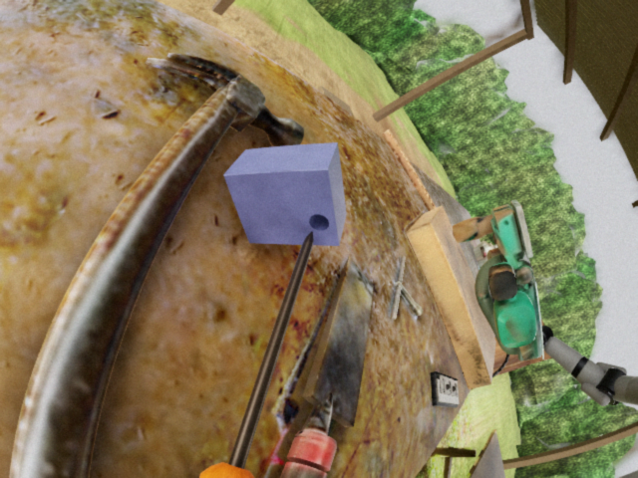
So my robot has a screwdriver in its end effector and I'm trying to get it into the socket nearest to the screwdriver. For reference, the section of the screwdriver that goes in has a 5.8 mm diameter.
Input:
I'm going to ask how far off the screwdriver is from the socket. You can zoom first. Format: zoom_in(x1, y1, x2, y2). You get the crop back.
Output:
zoom_in(270, 180, 370, 280)
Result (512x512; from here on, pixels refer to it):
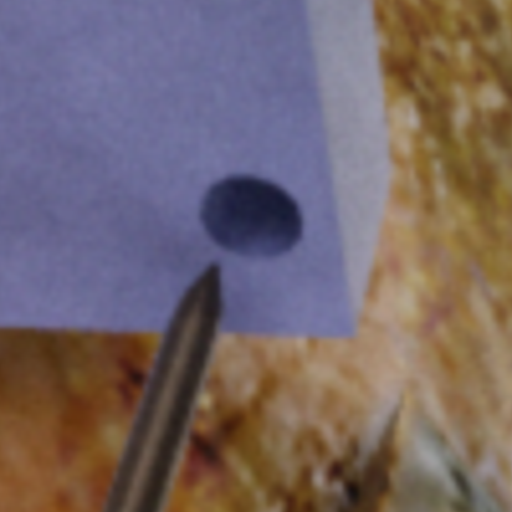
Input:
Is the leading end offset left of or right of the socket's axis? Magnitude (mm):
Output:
Left, 2 mm
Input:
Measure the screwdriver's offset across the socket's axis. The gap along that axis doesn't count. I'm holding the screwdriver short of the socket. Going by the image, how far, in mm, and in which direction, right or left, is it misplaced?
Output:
2 mm, left
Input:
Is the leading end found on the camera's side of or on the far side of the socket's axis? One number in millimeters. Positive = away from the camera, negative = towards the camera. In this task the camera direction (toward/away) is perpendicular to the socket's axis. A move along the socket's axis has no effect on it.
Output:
8
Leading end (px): (214,266)
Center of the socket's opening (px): (251,218)
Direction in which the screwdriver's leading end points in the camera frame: [0.20, -0.67, 0.72]
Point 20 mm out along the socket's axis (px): (210,345)
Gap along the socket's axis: 1 mm
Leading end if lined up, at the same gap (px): (249,222)
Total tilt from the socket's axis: 0 degrees
